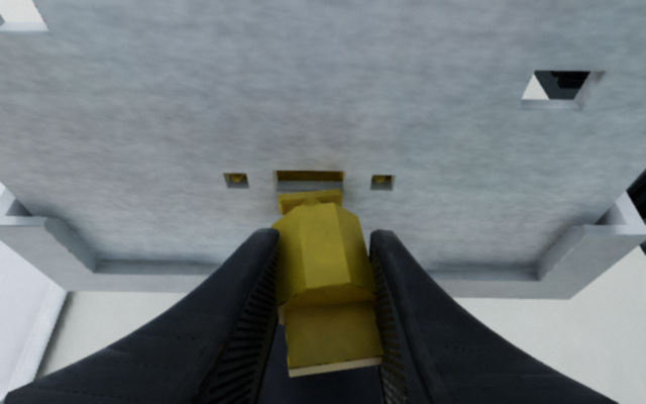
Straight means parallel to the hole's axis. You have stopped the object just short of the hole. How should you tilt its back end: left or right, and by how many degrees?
Left, 9°
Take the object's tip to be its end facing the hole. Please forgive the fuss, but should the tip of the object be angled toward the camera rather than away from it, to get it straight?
Yes
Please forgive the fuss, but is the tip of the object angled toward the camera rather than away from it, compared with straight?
No
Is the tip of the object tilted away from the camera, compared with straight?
Yes
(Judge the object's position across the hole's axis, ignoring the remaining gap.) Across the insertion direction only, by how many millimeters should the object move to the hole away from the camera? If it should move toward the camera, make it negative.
-3.8 mm
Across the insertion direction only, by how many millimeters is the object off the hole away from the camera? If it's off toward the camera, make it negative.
+3.8 mm
